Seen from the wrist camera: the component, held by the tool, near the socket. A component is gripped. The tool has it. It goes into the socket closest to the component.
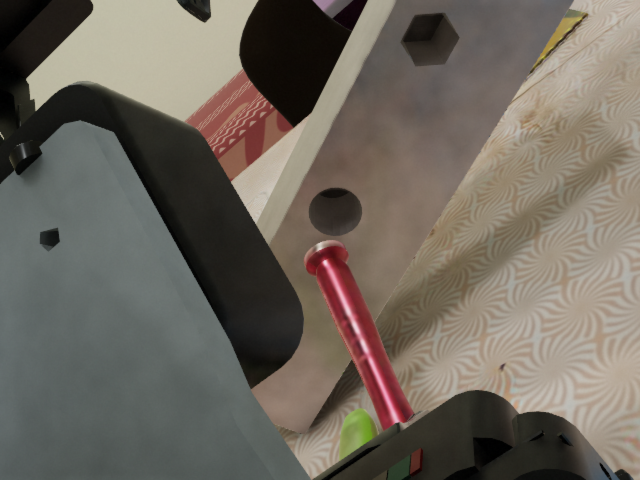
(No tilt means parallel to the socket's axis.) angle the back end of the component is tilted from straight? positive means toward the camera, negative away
-20°
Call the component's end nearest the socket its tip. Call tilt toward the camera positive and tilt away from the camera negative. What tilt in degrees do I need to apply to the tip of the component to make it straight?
-20°
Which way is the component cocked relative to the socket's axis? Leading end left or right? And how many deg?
16 deg left
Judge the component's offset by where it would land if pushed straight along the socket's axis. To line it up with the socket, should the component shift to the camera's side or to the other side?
the other side
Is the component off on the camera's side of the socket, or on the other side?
the camera's side
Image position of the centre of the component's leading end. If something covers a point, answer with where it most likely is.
(323, 253)
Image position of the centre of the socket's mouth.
(335, 212)
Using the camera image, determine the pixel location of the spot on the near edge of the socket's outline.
(334, 187)
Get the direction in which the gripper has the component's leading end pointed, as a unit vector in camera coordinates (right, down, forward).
[-0.31, -0.70, 0.65]
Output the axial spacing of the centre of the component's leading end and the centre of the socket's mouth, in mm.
29.9
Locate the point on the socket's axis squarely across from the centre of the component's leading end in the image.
(338, 255)
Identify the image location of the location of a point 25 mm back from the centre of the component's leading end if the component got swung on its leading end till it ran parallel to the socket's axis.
(325, 297)
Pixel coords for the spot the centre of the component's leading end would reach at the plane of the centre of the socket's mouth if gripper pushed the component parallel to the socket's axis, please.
(322, 210)
